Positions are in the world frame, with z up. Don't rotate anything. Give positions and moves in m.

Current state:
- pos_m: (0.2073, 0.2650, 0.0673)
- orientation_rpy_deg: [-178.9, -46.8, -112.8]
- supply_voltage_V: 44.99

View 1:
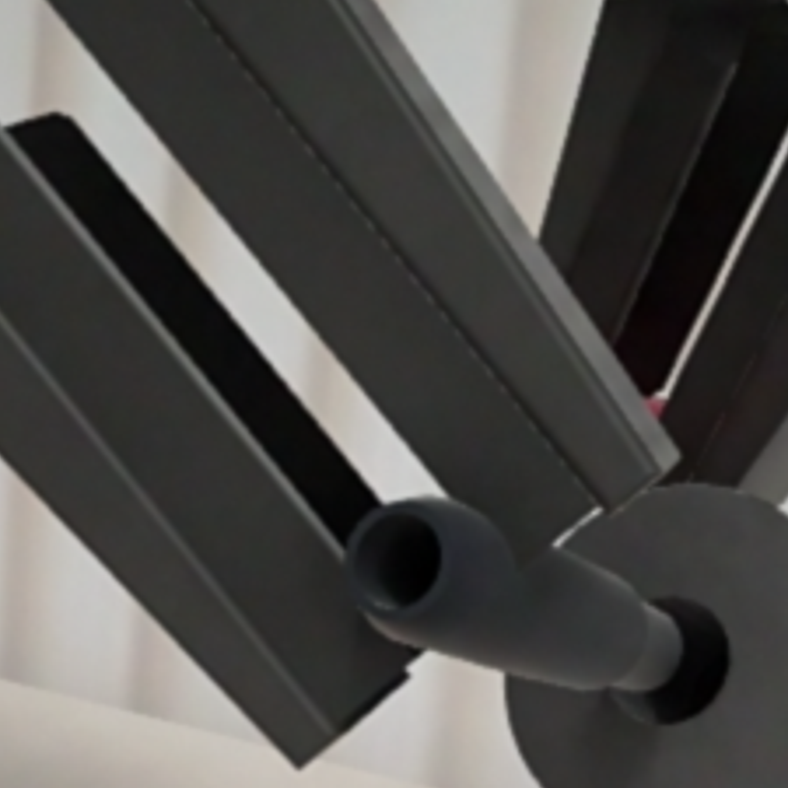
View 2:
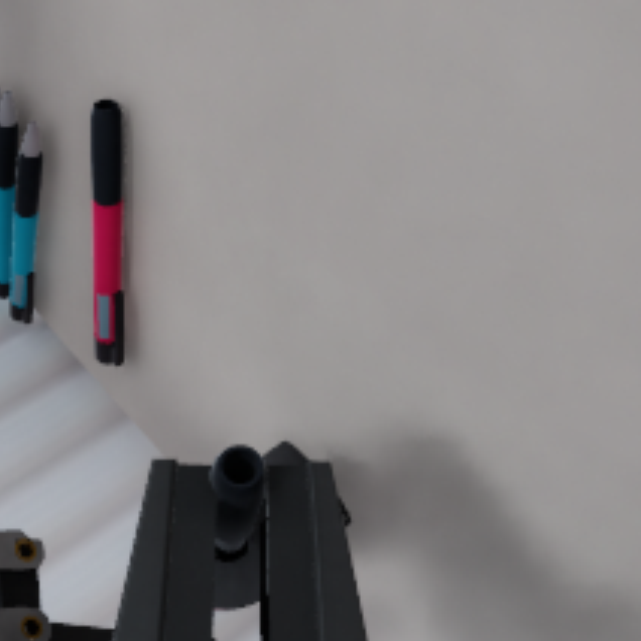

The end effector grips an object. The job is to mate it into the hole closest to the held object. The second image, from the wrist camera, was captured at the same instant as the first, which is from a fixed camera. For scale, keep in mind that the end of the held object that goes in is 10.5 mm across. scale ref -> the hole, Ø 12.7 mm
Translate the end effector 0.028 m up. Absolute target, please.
(0.2073, 0.2650, 0.0953)
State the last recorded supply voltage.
44.99 V
